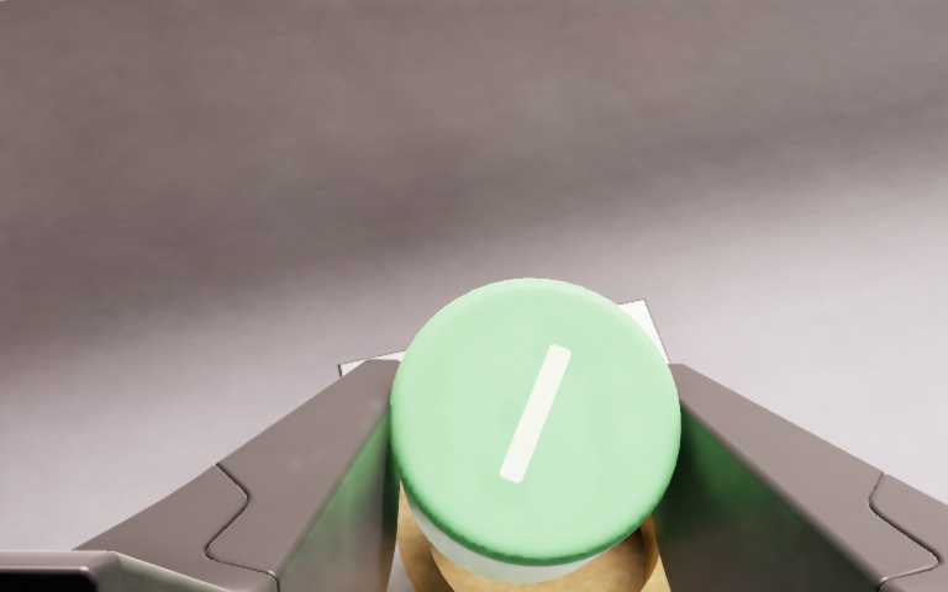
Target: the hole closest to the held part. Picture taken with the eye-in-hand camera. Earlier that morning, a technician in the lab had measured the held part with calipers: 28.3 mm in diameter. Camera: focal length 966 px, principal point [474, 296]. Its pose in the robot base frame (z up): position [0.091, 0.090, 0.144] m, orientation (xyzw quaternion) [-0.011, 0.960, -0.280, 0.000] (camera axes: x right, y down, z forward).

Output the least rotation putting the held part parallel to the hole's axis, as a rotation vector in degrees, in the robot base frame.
[13, 1, 0]
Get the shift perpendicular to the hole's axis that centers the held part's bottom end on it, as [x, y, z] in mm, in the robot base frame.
[-4.3, 0.1, 0.0]
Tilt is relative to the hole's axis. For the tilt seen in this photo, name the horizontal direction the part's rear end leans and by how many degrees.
Right, 2.9°
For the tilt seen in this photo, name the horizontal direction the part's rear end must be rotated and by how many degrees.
Left, 2.9°
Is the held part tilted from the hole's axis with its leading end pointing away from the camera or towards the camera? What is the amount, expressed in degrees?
away, 12.3°
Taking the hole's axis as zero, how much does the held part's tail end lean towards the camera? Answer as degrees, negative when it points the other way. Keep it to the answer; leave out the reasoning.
12.3
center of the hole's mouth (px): [544, 510]
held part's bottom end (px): [517, 464]
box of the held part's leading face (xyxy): [403, 354, 633, 584]
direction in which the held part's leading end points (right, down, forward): [-0.02, 0.34, 0.94]
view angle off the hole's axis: 20.5°
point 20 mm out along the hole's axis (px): [555, 451]
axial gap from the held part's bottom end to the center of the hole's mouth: 15.4 mm
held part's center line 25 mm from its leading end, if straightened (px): [528, 368]
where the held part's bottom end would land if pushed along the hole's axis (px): [512, 508]
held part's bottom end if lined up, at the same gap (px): [552, 466]
